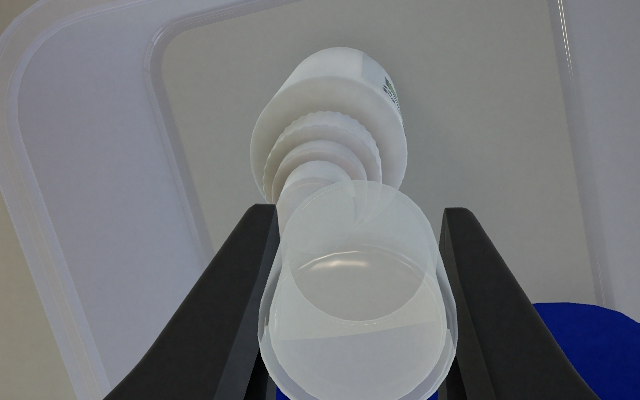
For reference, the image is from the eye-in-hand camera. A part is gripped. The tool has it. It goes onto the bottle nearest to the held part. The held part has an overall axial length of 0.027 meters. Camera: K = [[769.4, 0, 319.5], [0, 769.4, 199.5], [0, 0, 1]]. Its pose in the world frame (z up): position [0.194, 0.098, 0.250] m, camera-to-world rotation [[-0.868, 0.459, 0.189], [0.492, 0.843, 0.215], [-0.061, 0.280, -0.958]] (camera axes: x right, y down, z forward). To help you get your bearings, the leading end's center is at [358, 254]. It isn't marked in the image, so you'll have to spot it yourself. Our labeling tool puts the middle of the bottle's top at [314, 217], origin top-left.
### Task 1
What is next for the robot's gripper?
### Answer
Shift the part 7.4 mm to the left and 3.4 mm further from the camera. Then push it straight on.
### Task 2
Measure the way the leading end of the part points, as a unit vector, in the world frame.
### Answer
[0.02, 0.02, -1.00]
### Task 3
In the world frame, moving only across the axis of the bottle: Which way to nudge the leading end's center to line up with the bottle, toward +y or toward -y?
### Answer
-y
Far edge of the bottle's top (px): [309, 255]
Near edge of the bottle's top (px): [319, 179]
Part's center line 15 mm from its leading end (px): [357, 295]
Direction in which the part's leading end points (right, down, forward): [0.05, -0.25, 0.97]
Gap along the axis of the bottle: 24.2 mm
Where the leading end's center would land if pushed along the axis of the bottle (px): [359, 204]
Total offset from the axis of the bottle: 8.1 mm
